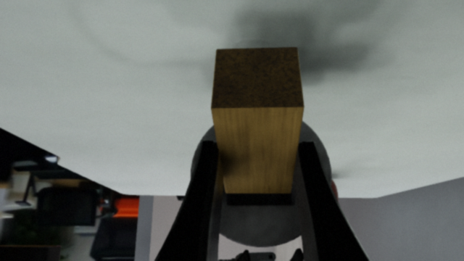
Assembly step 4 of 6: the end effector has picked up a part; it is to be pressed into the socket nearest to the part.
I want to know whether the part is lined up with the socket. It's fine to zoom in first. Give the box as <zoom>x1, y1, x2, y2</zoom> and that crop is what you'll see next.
<zoom>110, 31, 340, 261</zoom>
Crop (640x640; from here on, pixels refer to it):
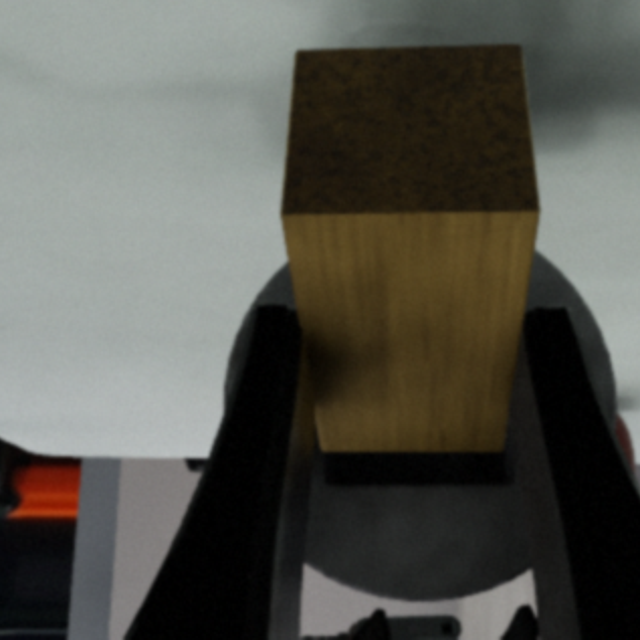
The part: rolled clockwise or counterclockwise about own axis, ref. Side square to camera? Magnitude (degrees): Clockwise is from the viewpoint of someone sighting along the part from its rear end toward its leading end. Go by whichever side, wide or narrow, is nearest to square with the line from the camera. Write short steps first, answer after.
Across its leading end, its midline runs from (323, 376) to (499, 376)
Square to the camera, that would run from (323, 376) to (499, 376)
So it's rolled about 0°
=> 0°
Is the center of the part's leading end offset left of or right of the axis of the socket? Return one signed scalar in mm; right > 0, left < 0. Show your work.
Leading end at (410, 376), socket at (417, 395)
Gap along the axis ≈ 7.7 mm
Pushed straight in, it lands at (411, 384)
Its miss has a component of 6.2 px left
Scale that way ≈ 5.81 px/mm
Offset = 6.2 / 5.81 = 1.1 mm
=> -1.1
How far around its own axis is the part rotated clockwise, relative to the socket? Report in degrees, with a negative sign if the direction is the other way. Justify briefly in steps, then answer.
Across its leading end, its midline runs from (323, 376) to (499, 376)
Matched to the socket, that would run from (323, 377) to (499, 375)
So it's rolled about 0°
=> 0
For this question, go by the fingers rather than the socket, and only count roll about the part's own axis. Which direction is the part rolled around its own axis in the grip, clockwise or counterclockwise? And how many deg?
1° clockwise
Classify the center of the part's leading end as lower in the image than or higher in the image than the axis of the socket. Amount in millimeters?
1.9 mm higher
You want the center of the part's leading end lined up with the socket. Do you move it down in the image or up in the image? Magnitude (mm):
1.9 mm down
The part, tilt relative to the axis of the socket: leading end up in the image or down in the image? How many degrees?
20° down
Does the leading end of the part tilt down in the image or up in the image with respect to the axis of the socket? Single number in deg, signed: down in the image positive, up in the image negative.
20
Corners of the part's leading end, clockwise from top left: (327, 308), (494, 307), (504, 452), (319, 451)
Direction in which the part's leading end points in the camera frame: [0.06, 0.59, 0.80]
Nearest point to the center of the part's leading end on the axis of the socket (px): (417, 387)
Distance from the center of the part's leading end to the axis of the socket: 2.2 mm
